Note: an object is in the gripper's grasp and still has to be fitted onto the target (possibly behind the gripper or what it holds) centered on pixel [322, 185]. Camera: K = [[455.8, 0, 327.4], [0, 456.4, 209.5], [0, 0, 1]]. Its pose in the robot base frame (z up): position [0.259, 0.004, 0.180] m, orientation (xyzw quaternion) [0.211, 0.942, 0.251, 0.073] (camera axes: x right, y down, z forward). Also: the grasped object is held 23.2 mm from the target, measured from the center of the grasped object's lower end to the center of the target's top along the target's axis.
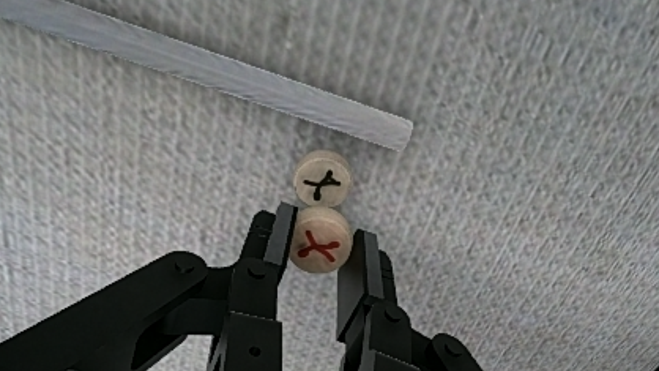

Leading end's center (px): (318, 233)
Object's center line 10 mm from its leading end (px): (318, 246)
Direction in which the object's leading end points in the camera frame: [0.00, -0.43, 0.90]
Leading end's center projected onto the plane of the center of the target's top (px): (321, 203)
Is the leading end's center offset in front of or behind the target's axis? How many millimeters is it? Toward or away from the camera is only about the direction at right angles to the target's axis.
Behind, 8.5 mm
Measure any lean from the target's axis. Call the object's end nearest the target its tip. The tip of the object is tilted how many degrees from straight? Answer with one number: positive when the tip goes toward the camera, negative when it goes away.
-5°
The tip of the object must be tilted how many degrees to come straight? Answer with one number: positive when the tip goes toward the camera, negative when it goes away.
+5°
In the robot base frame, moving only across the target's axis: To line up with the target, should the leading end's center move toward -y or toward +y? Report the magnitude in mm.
-y, 7.5 mm
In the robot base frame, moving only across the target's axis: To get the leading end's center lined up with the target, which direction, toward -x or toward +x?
-x
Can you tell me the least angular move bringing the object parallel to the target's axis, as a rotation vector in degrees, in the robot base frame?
[-3, 4, 0]
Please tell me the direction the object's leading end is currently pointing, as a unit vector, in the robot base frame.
[0.06, 0.06, -1.00]
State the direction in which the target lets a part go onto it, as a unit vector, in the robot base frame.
[0.00, 0.00, -1.00]
